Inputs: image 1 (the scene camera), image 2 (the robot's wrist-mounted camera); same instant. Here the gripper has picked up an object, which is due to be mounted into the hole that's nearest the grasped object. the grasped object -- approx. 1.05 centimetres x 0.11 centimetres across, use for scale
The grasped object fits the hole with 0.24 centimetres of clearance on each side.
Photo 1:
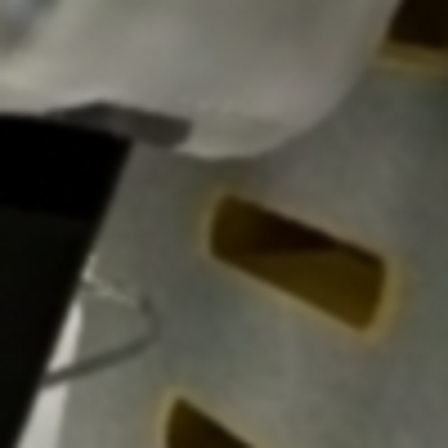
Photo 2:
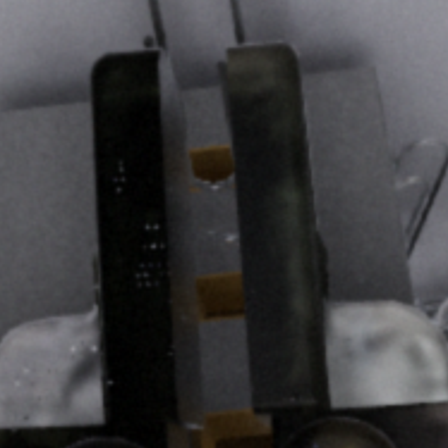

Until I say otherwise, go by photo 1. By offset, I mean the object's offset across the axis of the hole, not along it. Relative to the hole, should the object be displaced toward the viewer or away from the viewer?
Toward the viewer
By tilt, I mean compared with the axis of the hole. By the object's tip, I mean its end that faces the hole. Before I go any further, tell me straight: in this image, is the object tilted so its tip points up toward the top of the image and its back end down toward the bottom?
Yes
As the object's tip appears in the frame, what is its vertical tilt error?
Tip tilted up
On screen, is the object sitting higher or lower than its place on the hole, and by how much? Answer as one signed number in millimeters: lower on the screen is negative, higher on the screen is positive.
-2.5 mm
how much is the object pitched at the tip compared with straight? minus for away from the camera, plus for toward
+8°
